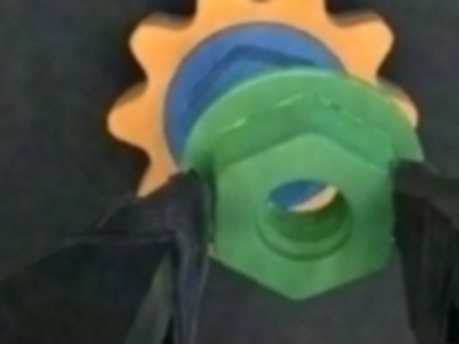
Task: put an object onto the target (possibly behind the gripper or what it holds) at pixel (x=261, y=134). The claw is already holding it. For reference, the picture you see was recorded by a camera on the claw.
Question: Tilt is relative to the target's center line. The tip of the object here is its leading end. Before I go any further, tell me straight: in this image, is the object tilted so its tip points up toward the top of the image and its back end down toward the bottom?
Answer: Yes
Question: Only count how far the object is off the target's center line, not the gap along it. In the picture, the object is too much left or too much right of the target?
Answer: Too much right
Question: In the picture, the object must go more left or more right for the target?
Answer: More left
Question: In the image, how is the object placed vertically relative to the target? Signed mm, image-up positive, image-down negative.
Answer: +0.8 mm
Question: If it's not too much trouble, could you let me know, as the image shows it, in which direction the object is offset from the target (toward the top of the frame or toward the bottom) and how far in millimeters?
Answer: Toward the top of the frame, 0.8 mm
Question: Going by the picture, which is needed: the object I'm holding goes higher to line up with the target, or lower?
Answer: lower
